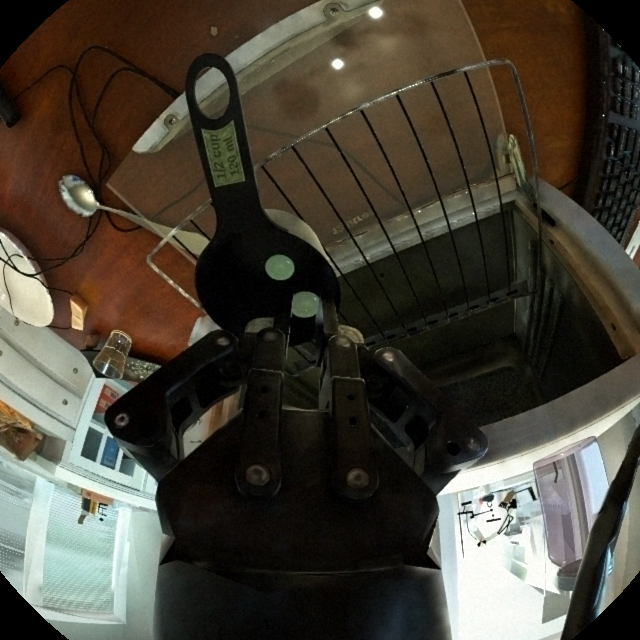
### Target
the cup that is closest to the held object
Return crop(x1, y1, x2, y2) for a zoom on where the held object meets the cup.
crop(130, 100, 480, 450)
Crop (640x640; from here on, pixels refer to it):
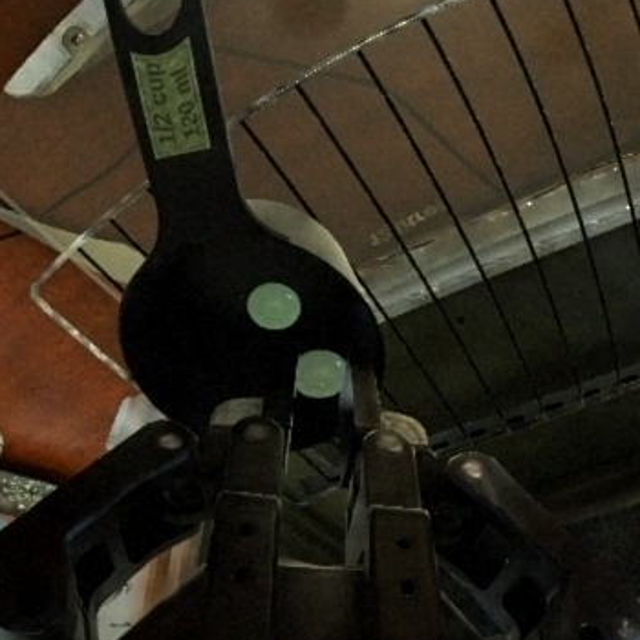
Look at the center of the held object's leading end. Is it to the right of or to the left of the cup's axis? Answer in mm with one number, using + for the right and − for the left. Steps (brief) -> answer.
Leading end at x=320, y=366, cup at x=250, y=365
Gap along the axis ≈ 1.8 mm
Pushed straight in, it lands at x=320, y=362
Its miss has a component of 69.0 px to the right
Scale that way ≈ 3.3 px/mm
Offset = 69.0 / 3.3 = 20.9 mm
Answer: 20.9
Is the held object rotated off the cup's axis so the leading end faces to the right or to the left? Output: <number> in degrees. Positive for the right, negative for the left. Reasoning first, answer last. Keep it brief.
Leading end at x=320, y=366
10 mm back along its center line: x=318, y=391
If it were straight, that would be at x=318, y=391
The difference has a component of 0.1 px to the right
At about 3.51 px/mm, that's 0.1 / 3.51 = 0.0 mm
Its tail end leans asin(0.0 / 10) = 0° that way
Answer: 0
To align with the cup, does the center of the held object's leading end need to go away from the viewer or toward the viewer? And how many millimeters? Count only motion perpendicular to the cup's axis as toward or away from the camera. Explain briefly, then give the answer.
Leading end at x=320, y=366, cup at x=250, y=365
Gap along the axis ≈ 1.8 mm
Pushed straight in, it lands at x=320, y=362
Its miss has a component of 11.4 px toward the viewer
Scale that way ≈ 2.33 px/mm
Offset = 11.4 / 2.33 = 4.9 mm
Answer: away, 4.9 mm
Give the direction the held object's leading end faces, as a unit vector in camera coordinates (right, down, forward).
[0.00, -0.75, 0.67]
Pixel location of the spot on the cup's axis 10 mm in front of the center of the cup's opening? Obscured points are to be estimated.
x=245, y=389
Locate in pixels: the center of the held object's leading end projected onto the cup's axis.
x=249, y=369
